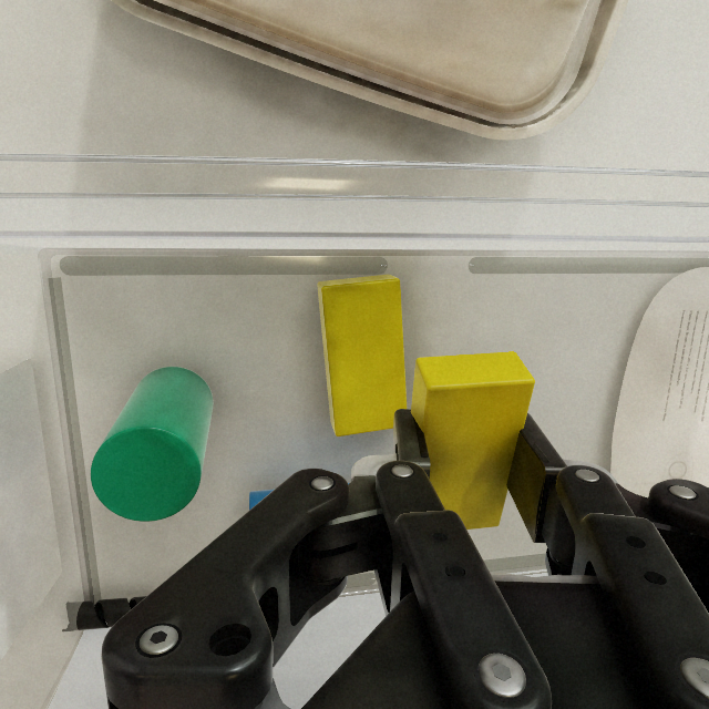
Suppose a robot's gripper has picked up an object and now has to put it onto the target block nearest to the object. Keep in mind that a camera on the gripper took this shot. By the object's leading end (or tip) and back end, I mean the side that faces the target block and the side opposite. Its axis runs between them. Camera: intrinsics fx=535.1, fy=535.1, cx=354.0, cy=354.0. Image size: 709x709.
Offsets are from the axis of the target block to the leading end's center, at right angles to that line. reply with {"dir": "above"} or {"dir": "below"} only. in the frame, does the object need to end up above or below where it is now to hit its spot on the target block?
{"dir": "above"}
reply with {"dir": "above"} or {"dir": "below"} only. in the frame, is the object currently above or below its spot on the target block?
{"dir": "below"}
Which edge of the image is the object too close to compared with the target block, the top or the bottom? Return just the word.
bottom
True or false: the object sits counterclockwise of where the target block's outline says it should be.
False.
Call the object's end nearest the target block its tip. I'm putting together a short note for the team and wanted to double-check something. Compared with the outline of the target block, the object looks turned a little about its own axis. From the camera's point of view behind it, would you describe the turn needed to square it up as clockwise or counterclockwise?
Counterclockwise
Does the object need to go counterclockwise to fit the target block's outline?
Yes
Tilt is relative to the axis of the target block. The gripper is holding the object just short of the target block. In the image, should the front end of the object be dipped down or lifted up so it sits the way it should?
down
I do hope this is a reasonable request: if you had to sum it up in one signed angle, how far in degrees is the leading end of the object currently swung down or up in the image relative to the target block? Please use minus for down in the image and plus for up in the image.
+18.2°
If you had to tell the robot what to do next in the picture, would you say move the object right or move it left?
I'd say move it left.
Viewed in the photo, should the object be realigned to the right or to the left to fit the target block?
Left
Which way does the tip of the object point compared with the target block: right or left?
Right
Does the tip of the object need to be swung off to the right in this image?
No.
